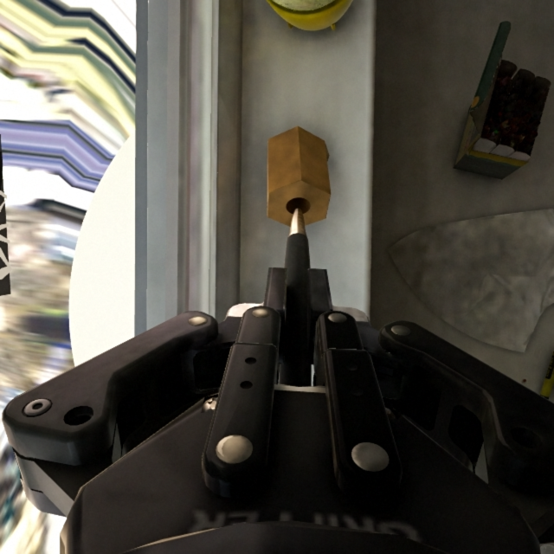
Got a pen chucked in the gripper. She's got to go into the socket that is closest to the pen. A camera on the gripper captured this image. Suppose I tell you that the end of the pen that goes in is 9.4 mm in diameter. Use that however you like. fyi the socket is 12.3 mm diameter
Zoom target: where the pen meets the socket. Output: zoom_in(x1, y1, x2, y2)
zoom_in(250, 170, 350, 270)
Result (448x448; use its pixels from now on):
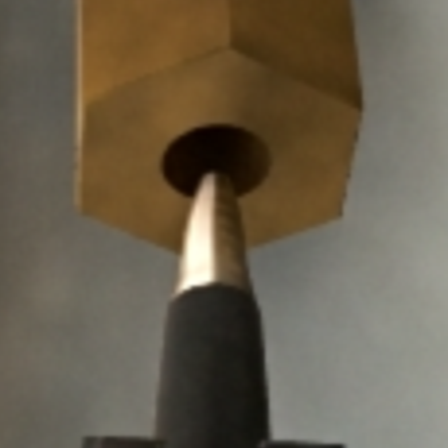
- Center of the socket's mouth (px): (216, 163)
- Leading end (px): (215, 183)
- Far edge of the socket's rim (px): (218, 201)
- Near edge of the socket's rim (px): (214, 124)
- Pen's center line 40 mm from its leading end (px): (211, 427)
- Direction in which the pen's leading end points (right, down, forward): [0.04, -0.71, 0.70]
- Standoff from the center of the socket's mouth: 1.4 mm
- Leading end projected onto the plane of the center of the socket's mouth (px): (214, 174)
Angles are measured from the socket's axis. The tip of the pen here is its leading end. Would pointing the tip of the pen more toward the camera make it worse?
No
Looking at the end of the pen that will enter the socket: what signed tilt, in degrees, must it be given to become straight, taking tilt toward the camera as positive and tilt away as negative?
10°
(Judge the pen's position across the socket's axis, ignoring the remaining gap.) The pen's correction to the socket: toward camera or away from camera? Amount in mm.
Toward camera, 1.7 mm.
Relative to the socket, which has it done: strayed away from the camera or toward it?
away
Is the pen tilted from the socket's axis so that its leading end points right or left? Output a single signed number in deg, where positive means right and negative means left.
3
